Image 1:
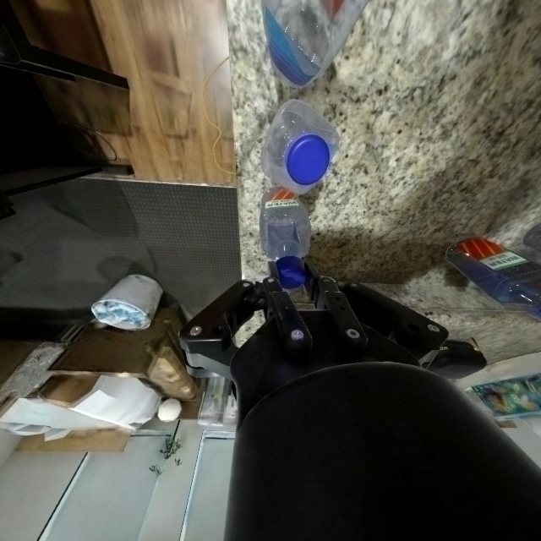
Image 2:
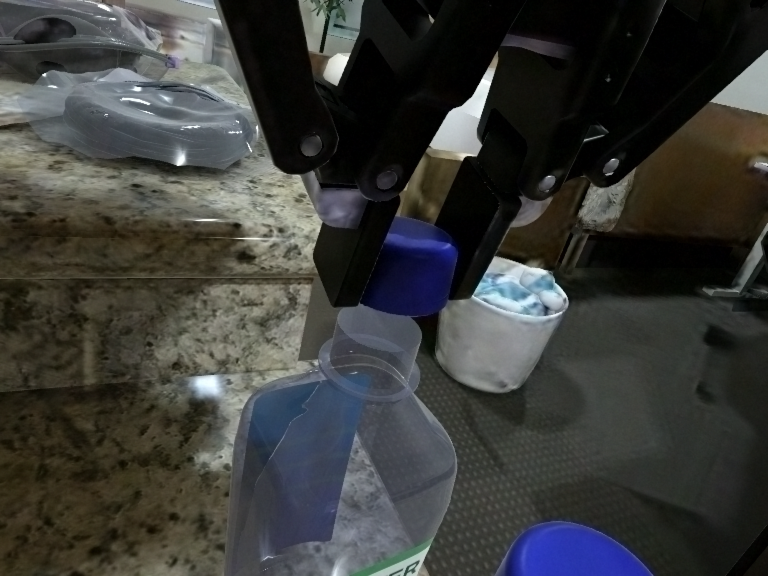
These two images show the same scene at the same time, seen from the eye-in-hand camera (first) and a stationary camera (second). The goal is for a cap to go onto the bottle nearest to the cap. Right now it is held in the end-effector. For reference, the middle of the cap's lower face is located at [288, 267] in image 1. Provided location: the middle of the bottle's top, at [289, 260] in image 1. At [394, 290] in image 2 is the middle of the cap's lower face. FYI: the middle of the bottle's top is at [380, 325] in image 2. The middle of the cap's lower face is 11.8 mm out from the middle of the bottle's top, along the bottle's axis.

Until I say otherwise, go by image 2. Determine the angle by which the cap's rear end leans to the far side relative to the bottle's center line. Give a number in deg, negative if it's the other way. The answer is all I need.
2
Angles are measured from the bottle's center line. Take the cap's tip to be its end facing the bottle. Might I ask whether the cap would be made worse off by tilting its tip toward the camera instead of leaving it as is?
Yes
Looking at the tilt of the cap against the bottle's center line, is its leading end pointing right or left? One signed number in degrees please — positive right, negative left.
3
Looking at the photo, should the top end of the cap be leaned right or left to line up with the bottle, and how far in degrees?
Right, 3°
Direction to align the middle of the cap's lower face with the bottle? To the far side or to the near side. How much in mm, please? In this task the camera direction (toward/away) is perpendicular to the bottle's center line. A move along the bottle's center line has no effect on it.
1.5 mm to the near side
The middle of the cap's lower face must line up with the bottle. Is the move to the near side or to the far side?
near side
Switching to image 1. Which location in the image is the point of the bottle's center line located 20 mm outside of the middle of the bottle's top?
[291, 272]
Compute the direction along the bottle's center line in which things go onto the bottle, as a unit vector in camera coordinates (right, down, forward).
[-0.01, -0.65, 0.76]
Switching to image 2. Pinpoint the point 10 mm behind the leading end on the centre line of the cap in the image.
[401, 259]
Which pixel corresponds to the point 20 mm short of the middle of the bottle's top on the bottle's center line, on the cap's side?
[396, 266]
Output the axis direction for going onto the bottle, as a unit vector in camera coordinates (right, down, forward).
[-0.23, 0.85, 0.47]
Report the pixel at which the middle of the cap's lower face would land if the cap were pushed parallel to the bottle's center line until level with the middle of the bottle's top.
[385, 324]
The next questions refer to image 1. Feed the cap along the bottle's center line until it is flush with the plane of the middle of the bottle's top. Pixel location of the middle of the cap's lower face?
[287, 260]
